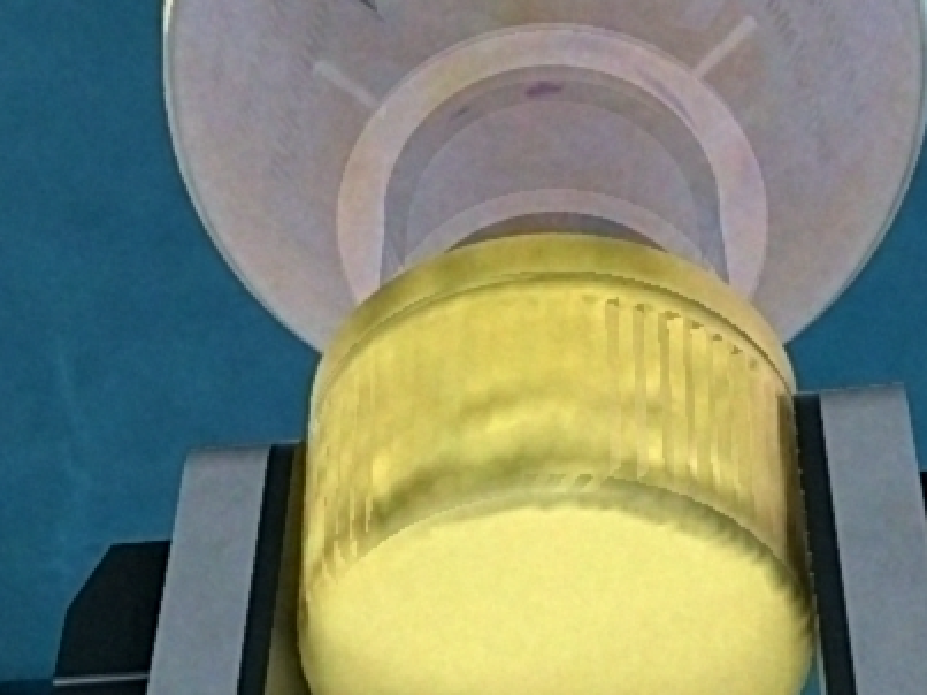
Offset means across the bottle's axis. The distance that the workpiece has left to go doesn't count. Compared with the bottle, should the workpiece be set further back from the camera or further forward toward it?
Further back
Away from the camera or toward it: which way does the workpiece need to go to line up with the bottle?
away
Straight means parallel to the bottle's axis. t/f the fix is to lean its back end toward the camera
true
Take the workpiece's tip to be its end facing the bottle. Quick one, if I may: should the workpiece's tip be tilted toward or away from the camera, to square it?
Away
